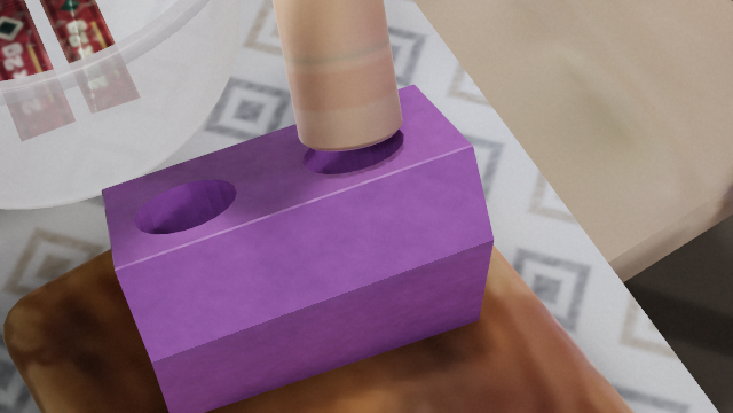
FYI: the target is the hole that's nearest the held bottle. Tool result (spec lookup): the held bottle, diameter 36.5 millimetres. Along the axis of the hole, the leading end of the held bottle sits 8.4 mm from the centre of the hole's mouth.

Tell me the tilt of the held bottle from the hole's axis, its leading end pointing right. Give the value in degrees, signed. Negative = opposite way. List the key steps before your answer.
Leading end at (352, 136)
30 mm back along its center line: (337, 53)
If it were straight, that would be at (330, 57)
The difference has a component of 7.9 px right
At about 2.93 px/mm, that's 7.9 / 2.93 = 2.7 mm
Its tail end leans asin(2.7 / 30) = 5° that way, so its leading end points left
=> -5
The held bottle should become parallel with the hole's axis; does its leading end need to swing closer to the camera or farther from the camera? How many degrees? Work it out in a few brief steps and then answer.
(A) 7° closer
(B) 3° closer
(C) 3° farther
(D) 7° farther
Leading end at (352, 136)
30 mm back along its center line: (337, 53)
If it were straight, that would be at (330, 57)
The difference has a component of 3.5 px farther from the camera
At about 1.01 px/mm, that's 3.5 / 1.01 = 3.5 mm
Its tail end leans asin(3.5 / 30) = 7° that way, so its leading end points closer to the camera
=> D
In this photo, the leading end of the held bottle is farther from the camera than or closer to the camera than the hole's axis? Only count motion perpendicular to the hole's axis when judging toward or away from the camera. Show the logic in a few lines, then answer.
Leading end at (352, 136), hole at (353, 148)
Gap along the axis ≈ 8.4 mm
Pushed straight in, it lands at (357, 156)
Its miss has a component of 9.4 px closer to the camera
Scale that way ≈ 1.17 px/mm
Offset = 9.4 / 1.17 = 8.0 mm
=> Closer
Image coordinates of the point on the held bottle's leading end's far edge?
(347, 122)
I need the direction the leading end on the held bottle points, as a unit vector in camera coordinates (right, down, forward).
[0.16, 0.92, 0.35]
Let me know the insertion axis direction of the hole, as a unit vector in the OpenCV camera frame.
[0.24, 0.86, 0.46]
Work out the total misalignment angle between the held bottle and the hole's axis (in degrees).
8
